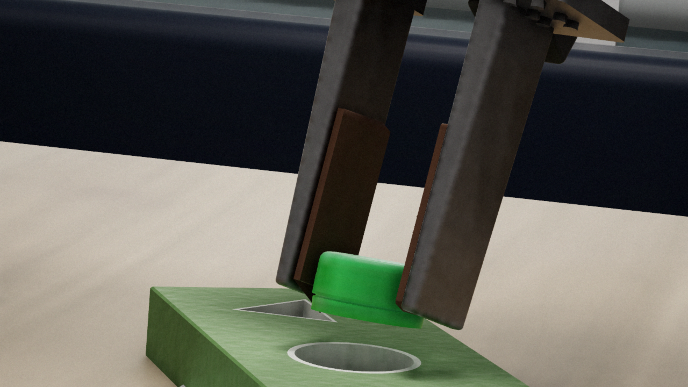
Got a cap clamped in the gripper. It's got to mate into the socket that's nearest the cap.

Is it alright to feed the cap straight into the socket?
Not yet. Swing the cap's top 5° left and 9° to the near side, pivoting on its bottom. Shift the cap 2.3 mm left and 3.2 mm to the near side. Then guide it straight in.

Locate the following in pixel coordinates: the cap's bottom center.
(366, 318)

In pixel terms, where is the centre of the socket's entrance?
(354, 357)

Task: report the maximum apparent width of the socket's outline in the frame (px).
120

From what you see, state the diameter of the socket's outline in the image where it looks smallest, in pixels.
26

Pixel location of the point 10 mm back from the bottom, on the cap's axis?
(373, 280)

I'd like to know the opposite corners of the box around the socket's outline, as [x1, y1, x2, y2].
[294, 343, 414, 371]

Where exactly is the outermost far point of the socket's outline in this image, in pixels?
(355, 344)

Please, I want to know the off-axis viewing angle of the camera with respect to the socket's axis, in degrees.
77

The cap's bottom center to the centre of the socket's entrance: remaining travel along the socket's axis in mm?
9.8 mm

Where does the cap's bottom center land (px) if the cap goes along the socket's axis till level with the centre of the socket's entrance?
(363, 355)
